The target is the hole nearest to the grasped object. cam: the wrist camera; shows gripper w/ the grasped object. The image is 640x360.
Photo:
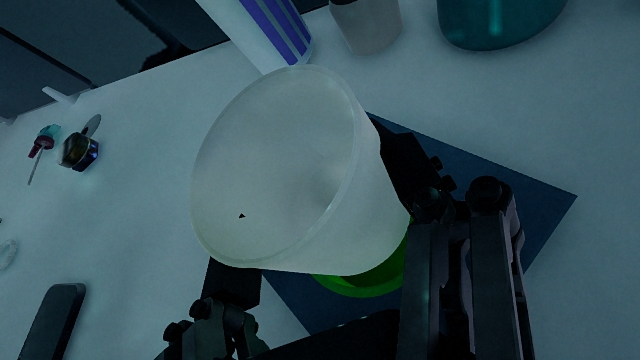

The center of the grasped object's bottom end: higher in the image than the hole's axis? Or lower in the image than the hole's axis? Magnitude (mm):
higher, 4 mm
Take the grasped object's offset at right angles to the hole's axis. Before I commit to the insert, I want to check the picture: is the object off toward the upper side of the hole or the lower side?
It's off toward the upper side in the picture.
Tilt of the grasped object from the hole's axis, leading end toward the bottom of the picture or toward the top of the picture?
up
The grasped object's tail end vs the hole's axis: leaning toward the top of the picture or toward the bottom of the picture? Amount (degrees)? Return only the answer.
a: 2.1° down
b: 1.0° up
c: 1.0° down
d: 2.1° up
a
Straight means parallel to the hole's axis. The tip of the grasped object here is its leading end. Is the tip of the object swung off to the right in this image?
Yes.
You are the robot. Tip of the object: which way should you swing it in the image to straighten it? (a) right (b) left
b
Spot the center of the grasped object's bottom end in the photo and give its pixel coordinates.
(347,208)
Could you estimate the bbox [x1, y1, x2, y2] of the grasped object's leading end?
[296, 151, 411, 274]
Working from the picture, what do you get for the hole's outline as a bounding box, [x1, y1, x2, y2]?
[300, 154, 430, 287]
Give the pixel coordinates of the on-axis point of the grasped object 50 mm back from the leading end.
(300,179)
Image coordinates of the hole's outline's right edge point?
(429,203)
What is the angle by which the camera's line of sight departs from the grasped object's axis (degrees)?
29.7°
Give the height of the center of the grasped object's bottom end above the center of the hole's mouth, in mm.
2 mm
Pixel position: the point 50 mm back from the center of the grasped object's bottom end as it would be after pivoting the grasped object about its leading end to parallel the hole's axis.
(304,174)
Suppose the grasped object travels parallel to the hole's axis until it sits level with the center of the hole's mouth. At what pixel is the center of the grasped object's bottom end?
(349,209)
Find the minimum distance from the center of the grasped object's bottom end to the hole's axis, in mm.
7 mm
